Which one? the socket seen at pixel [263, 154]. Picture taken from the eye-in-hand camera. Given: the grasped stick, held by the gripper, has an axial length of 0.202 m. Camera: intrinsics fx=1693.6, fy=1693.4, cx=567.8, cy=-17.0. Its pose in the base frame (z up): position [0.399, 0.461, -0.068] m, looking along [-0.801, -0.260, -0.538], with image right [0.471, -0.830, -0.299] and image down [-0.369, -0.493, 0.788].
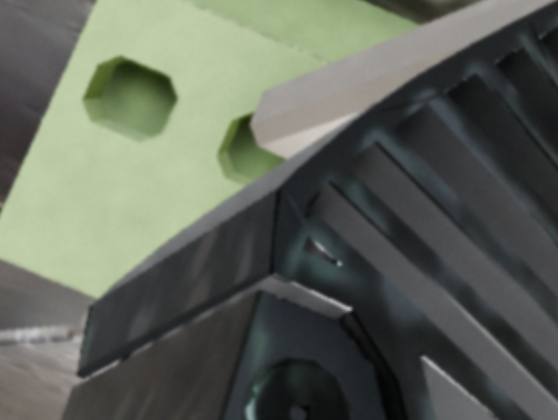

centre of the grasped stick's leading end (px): (293, 124)
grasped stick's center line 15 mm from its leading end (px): (339, 108)
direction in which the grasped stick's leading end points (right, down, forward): [-0.50, 0.20, 0.85]
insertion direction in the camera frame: [-0.10, 0.05, 0.99]

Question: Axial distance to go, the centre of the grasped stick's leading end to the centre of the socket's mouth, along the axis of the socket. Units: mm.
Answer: Can't tell exactly when looking along the axis: probably 11 to 35 mm. A look from the side would help.
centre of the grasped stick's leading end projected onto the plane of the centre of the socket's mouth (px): (301, 121)

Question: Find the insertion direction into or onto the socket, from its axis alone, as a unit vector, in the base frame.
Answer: [-0.86, -0.20, -0.46]

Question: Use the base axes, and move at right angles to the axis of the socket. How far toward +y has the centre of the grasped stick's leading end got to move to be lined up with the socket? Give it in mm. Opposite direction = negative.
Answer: 2

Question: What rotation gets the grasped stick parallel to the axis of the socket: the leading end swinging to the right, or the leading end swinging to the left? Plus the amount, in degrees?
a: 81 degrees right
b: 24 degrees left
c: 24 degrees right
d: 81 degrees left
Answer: c

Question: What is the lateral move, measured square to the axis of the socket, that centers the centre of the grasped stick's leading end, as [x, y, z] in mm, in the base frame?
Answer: [-3.4, 2.1, 5.4]

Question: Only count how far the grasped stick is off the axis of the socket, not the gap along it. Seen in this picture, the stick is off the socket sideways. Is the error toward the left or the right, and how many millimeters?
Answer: Toward the right, 5 mm

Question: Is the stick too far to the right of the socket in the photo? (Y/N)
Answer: Y

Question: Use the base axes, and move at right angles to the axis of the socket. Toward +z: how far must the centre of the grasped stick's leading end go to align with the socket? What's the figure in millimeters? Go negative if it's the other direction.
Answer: 5

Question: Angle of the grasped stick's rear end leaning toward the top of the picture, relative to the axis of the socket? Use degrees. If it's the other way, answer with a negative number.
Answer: 9

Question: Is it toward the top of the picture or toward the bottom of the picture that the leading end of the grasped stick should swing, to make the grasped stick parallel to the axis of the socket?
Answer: up

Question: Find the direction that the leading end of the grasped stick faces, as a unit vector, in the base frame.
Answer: [-0.98, 0.10, -0.15]

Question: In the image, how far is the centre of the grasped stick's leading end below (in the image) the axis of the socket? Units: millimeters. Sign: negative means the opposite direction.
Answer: -4

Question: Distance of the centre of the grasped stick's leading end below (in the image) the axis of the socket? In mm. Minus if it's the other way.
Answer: -4
